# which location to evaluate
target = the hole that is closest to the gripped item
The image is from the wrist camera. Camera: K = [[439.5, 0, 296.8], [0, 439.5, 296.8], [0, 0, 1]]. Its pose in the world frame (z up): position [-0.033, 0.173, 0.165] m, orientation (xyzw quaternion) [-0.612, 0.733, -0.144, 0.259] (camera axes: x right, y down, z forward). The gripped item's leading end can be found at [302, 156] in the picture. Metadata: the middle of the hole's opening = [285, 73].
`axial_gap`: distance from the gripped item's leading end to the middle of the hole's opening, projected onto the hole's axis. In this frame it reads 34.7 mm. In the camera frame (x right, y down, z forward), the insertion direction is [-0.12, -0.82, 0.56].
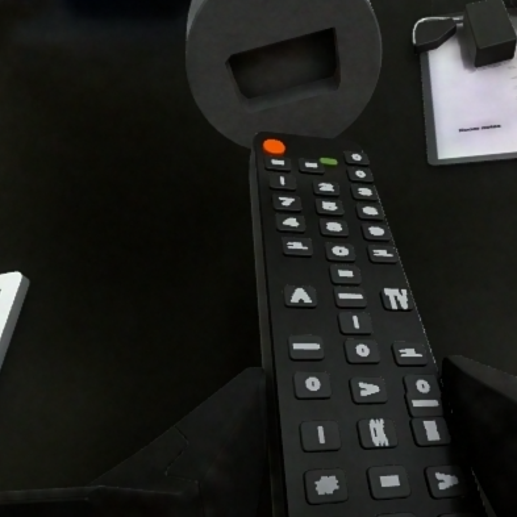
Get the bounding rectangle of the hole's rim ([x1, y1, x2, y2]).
[225, 27, 340, 111]
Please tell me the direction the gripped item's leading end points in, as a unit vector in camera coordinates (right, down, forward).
[-0.12, -0.82, 0.56]
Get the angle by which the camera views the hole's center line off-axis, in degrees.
29
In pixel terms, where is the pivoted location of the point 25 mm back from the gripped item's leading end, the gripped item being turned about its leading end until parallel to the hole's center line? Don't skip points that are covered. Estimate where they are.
[312, 205]
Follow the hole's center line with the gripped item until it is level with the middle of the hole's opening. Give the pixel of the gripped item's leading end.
[292, 101]
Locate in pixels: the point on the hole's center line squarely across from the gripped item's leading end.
[296, 128]
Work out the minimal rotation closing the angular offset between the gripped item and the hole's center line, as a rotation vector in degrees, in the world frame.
[0, 0, 0]
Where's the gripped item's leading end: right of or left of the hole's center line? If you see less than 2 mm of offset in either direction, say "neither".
neither
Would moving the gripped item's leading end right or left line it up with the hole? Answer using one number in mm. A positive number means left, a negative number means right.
0
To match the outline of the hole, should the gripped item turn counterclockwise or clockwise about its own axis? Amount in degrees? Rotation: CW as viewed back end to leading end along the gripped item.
24 degrees counterclockwise
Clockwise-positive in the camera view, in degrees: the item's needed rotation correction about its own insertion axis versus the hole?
-24°
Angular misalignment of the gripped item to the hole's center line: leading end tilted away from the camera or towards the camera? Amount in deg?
0 degrees
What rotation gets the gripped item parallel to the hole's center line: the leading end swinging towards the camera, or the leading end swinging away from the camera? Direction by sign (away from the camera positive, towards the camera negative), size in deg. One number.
0
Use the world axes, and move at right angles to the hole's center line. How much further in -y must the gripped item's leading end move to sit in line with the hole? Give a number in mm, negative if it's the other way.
0
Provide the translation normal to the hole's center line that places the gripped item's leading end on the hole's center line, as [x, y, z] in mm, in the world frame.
[0.0, 0.0, 11.9]
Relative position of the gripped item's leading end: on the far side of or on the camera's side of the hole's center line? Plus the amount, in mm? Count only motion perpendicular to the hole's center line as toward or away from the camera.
12 mm to the far side
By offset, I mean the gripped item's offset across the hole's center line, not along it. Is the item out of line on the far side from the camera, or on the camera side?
On the far side from the camera, 12 mm.
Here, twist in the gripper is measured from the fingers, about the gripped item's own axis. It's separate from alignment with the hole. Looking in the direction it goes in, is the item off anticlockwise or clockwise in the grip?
clockwise
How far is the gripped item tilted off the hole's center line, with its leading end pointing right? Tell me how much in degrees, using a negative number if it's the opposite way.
0
